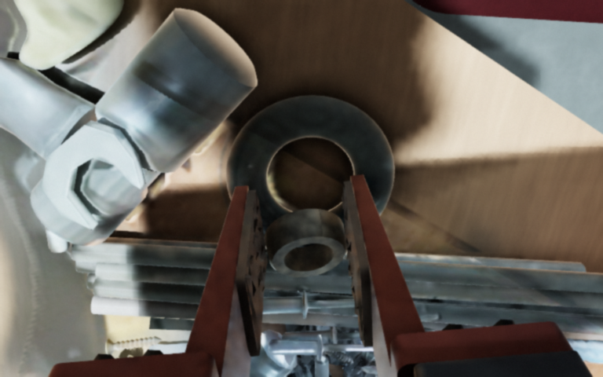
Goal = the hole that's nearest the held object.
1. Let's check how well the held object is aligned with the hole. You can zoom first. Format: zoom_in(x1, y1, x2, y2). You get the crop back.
zoom_in(180, 50, 470, 340)
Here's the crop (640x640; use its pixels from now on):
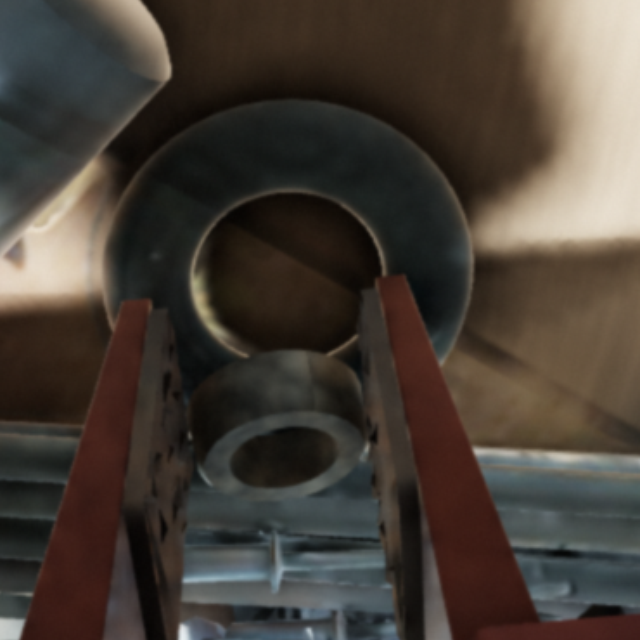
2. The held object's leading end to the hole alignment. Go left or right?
right
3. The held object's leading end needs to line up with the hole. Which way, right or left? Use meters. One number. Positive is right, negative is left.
+0.0034
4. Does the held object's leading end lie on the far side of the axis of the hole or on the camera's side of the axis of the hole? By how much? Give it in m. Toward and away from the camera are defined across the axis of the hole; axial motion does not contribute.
0.0092 m to the far side
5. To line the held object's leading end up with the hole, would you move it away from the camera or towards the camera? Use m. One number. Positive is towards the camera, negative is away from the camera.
+0.0092
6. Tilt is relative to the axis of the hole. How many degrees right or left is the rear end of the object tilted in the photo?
5° right.
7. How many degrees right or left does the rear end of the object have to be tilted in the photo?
5° left.
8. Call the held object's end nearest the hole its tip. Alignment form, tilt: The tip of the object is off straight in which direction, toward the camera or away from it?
The tip is off straight by 26° toward the camera.
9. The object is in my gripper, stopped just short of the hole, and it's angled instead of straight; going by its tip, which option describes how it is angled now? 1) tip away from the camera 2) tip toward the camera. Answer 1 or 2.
2
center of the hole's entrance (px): [289, 295]
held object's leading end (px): [274, 404]
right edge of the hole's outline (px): [411, 284]
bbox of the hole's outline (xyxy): [169, 179, 410, 400]
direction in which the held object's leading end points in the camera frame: [-0.15, -0.76, 0.63]
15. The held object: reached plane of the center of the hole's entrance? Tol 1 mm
no
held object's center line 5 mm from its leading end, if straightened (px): [275, 424]
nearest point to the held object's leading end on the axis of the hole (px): [294, 339]
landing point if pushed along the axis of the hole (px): [270, 356]
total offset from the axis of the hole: 0.0098 m
